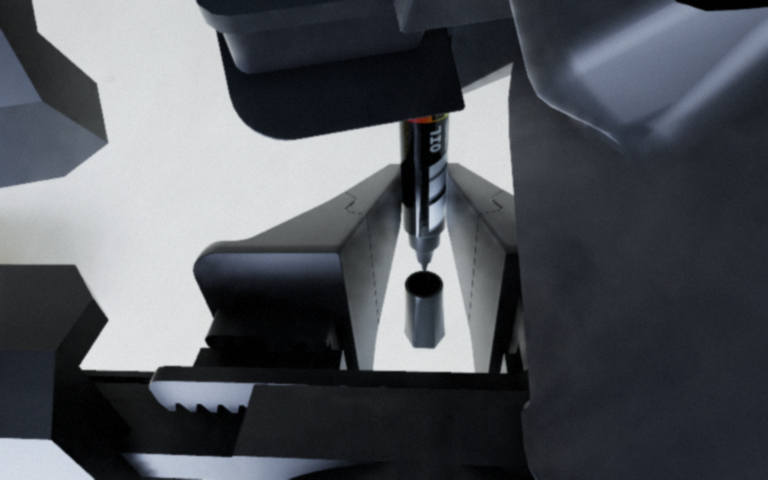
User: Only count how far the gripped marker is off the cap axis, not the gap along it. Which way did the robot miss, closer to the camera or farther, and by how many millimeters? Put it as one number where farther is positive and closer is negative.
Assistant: +2 mm
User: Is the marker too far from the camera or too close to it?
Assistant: Too far from the camera, by 2 mm.
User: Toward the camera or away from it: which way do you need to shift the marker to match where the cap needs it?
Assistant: Toward
